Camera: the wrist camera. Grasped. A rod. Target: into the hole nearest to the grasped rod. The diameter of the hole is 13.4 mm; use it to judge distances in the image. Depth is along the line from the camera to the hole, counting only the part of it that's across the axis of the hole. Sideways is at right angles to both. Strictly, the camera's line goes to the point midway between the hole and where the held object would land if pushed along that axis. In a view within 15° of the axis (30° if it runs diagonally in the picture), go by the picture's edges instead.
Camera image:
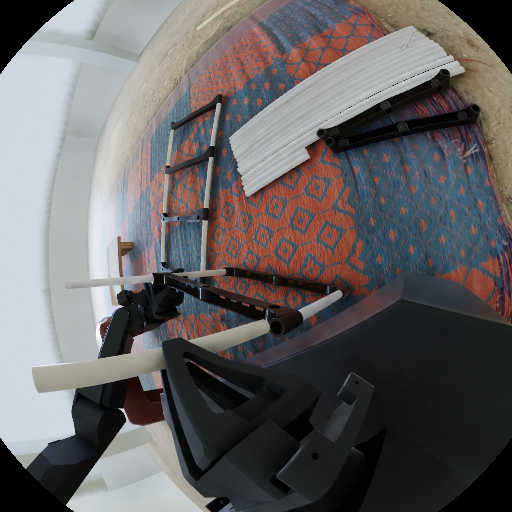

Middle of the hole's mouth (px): (276, 327)
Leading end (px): (263, 326)
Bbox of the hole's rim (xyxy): [270, 320, 282, 334]
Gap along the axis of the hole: 14.0 mm
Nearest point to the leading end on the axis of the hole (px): (267, 332)
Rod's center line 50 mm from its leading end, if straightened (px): (221, 343)
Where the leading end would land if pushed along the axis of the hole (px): (272, 322)

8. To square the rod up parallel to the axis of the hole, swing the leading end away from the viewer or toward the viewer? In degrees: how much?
Toward, 3 degrees

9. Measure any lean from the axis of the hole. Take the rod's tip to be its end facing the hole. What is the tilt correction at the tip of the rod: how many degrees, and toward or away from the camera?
3° toward the camera

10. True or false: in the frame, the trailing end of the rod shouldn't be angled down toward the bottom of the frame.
False
